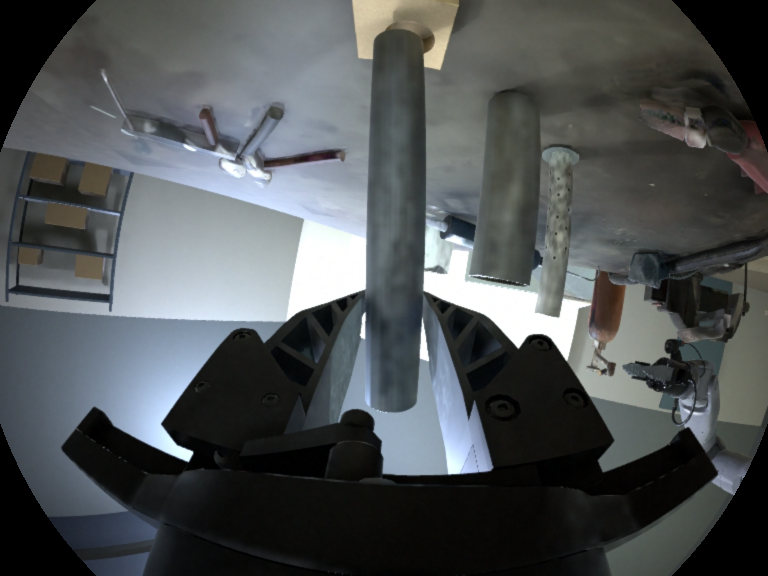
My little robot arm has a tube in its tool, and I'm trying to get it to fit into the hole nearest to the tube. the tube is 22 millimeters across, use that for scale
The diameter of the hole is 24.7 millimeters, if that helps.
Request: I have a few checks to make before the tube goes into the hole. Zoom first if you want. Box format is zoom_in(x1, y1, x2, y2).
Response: zoom_in(260, 0, 500, 240)
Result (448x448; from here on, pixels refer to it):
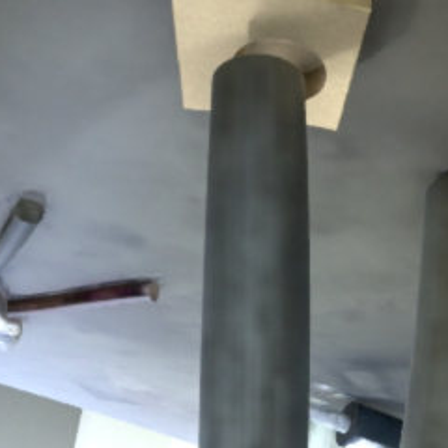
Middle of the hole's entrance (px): (278, 72)
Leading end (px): (258, 81)
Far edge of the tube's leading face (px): (251, 106)
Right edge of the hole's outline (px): (325, 83)
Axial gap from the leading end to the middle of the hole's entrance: 11.4 mm
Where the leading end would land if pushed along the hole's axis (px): (265, 55)

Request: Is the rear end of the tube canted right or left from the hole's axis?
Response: Right

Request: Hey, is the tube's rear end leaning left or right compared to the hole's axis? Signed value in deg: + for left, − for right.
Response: -10

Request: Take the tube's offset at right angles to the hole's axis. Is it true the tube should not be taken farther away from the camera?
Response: No

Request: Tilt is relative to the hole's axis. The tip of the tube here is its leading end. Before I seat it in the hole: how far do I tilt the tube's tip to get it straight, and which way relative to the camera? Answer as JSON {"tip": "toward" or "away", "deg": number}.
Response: {"tip": "away", "deg": 5}

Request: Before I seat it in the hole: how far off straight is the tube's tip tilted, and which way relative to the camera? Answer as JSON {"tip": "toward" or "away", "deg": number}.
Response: {"tip": "toward", "deg": 5}
